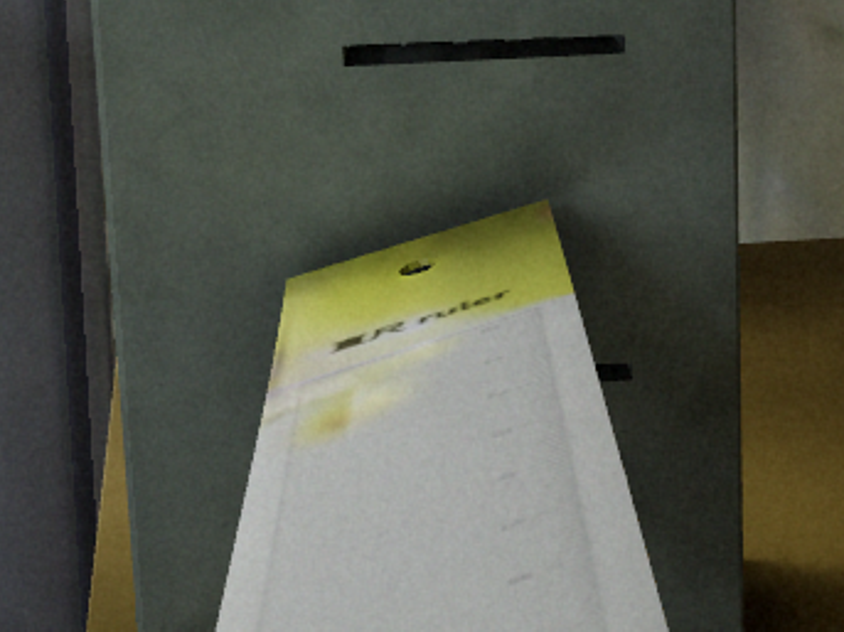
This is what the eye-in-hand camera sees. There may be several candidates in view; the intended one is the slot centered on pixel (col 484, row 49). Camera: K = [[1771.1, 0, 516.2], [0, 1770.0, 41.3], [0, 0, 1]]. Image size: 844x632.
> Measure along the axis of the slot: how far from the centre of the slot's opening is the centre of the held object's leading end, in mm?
Unclear when looking along the axis: probably 0 to 11 mm. A side view would help.

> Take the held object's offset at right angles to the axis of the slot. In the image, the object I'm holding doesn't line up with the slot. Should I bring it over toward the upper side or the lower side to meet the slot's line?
upper

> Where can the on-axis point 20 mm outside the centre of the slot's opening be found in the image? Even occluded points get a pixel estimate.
x=491, y=76

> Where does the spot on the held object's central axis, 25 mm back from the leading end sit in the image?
x=418, y=300

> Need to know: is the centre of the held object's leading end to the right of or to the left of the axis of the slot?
Left

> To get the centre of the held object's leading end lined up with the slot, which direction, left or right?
Right

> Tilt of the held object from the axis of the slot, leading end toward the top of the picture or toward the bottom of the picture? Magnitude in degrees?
Up, 0.4 deg

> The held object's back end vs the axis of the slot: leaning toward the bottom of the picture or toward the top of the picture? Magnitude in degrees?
Down, 0.4 deg

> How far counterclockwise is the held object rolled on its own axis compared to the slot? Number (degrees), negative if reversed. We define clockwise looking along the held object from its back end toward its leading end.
15.1

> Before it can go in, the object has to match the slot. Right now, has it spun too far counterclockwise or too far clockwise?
counterclockwise

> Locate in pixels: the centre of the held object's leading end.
x=418, y=242

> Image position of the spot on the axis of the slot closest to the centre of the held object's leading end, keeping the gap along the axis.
x=485, y=52

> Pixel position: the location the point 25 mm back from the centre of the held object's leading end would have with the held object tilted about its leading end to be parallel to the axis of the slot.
x=419, y=298

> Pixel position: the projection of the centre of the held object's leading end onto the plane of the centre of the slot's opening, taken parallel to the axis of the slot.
x=418, y=237

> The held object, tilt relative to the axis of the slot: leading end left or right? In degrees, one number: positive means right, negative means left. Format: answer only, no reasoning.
0.4
